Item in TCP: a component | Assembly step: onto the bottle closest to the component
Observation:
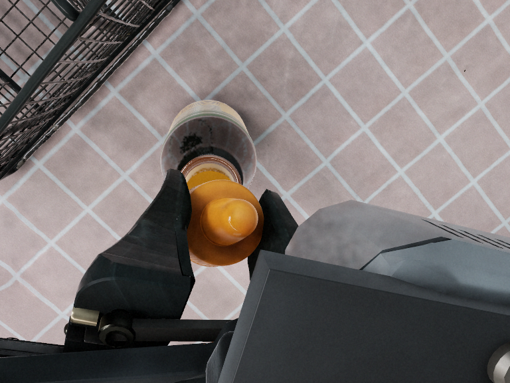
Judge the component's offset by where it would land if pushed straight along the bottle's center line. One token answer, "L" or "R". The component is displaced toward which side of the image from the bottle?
R
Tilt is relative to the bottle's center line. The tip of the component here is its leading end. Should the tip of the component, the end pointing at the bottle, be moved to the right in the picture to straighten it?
Yes
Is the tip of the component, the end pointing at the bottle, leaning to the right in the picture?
No
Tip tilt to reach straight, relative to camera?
22.4° toward the camera.
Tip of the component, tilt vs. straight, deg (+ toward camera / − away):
-22.4°
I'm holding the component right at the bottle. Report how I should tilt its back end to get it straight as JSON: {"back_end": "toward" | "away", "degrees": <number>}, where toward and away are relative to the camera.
{"back_end": "away", "degrees": 22.4}
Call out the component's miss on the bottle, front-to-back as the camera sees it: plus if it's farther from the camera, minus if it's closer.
-1.7 mm
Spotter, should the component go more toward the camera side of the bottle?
No
